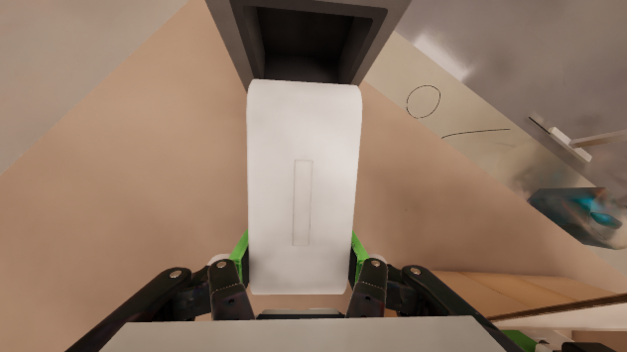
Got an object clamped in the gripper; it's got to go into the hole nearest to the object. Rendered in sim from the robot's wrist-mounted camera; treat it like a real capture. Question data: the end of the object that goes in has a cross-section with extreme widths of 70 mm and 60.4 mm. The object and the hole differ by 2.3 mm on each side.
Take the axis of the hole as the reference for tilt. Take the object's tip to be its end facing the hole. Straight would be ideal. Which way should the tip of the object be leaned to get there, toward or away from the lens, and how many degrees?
Away from the lens, 15°
